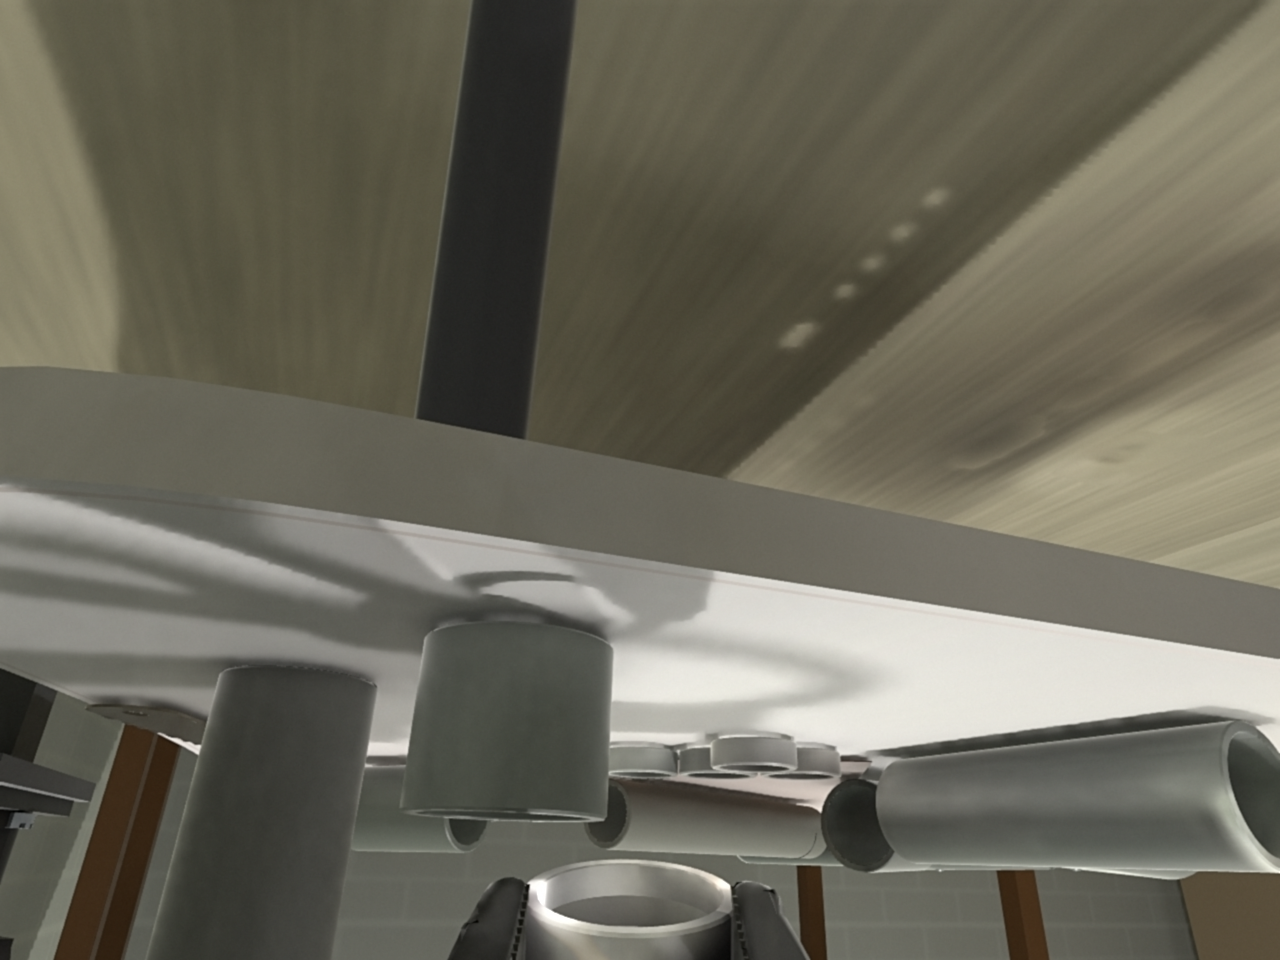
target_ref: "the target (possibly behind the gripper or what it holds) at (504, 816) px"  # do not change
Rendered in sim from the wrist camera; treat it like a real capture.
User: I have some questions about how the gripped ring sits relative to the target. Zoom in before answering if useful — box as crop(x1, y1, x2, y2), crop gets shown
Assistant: crop(210, 210, 960, 960)
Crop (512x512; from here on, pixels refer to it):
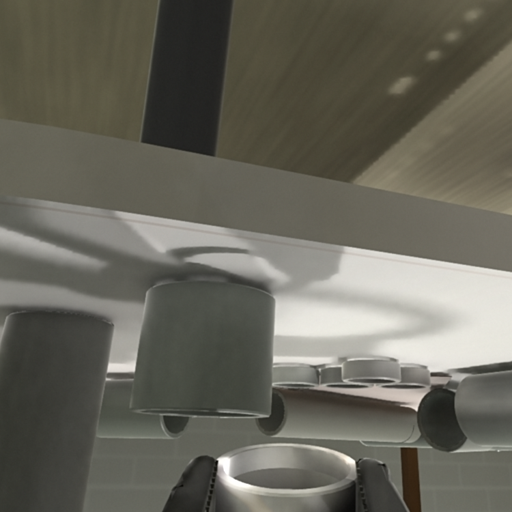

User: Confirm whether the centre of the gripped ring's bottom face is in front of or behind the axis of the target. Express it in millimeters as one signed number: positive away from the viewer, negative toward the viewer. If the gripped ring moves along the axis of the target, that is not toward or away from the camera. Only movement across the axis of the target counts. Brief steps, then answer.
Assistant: Leading end at (286, 465), target at (200, 414)
Gap along the axis ≈ 7.9 mm
Pushed straight on, it lands at (288, 416)
Its miss has a component of 0.8 px toward the viewer
Scale that way ≈ 0.25 px/mm
Offset = 0.8 / 0.25 = 3.2 mm
Answer: -3.2

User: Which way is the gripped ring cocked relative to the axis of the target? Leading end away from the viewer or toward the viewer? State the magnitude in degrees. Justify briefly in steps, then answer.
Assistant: If it were straight, the gripped ring would be seen about 92° from end-on
It's seen about 108° from end-on
Its tail end leans 108 - 92 = 16° away from the viewer, so its leading end points toward the viewer
Answer: 16 degrees toward

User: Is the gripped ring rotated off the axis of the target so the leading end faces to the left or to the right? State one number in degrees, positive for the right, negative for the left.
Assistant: -1

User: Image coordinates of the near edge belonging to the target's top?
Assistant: (195, 410)

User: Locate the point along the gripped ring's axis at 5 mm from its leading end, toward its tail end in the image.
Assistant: (285, 496)

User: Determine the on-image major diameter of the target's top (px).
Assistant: 143

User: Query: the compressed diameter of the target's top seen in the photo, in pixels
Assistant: 7

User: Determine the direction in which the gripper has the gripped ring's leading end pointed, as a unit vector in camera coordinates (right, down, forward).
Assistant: [0.03, -0.98, 0.18]

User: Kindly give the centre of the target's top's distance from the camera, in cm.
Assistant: 11.0 cm

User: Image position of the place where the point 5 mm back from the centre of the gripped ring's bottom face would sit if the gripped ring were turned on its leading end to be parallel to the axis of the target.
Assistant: (285, 498)
